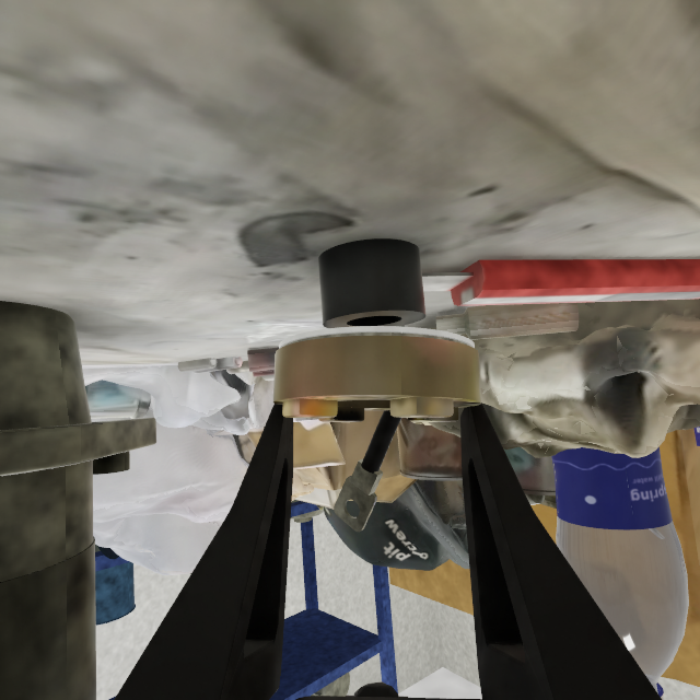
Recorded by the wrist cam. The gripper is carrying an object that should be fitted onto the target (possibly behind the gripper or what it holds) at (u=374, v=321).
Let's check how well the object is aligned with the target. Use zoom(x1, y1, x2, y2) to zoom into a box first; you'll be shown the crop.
zoom(180, 220, 560, 600)
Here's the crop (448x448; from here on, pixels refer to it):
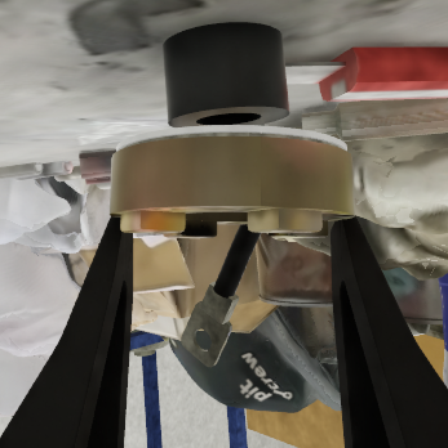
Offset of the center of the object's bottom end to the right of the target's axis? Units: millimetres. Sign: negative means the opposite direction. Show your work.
Leading end at x=230, y=152, target at x=228, y=119
Gap along the axis ≈ 6.0 mm
Pushed straight on, it lands at x=228, y=126
Its miss has a component of 0.9 px to the left
Scale that way ≈ 4.49 px/mm
Offset = 0.9 / 4.49 = 0.2 mm
Answer: -0.2
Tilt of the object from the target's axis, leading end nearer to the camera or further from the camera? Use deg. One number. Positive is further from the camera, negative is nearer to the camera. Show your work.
If it were straight, the object would be seen about 84° from end-on
It's seen about 79° from end-on
Its rear end leans 84 - 79 = 5° nearer to the camera, so its leading end points further from the camera
Answer: 5
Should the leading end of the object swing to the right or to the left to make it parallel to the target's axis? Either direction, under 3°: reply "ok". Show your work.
Leading end at x=230, y=152
50 mm back along its center line: x=230, y=381
If it were straight, that would be at x=249, y=376
The difference has a component of 18.8 px to the left
At about 4.62 px/mm, that's 18.8 / 4.62 = 4.1 mm
Its rear end leans asin(4.1 / 50) = 5° that way, so its leading end points to the right
Answer: left
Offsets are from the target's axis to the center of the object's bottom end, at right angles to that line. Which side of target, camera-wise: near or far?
Far.
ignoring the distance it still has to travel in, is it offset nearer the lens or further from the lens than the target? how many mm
further from the lens, 9.7 mm
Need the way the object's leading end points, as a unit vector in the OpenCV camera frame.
[0.01, -0.98, 0.19]
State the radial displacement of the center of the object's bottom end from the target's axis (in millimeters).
9.7
